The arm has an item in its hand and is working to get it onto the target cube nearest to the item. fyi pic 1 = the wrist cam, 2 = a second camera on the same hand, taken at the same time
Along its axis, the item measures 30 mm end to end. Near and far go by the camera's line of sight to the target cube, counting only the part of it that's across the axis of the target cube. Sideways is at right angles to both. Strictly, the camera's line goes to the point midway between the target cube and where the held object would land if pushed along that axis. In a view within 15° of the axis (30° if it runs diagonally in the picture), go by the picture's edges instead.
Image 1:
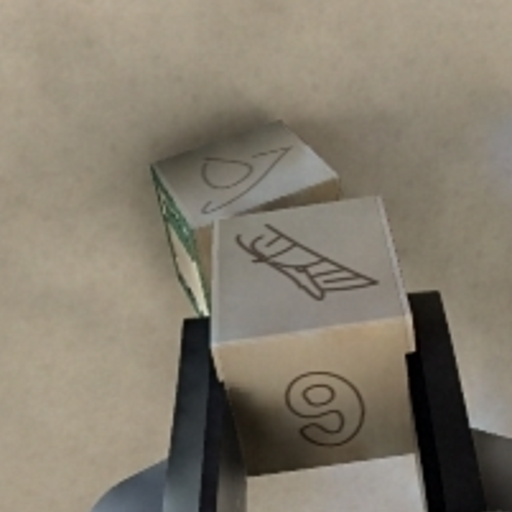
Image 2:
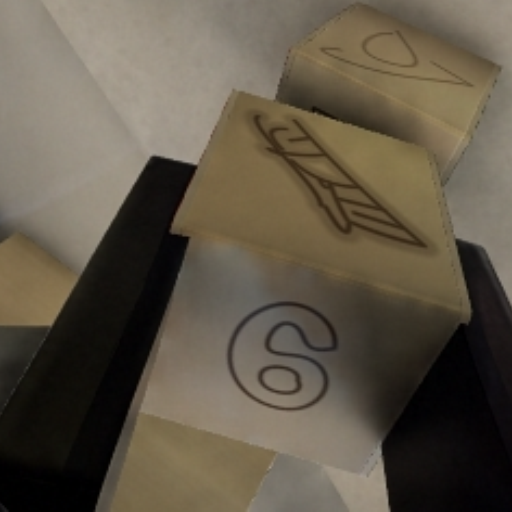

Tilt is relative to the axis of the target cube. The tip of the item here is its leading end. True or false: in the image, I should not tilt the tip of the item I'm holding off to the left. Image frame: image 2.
True

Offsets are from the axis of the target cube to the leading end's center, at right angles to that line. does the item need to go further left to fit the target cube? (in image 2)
no

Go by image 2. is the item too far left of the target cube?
yes

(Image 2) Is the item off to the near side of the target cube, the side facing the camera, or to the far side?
far
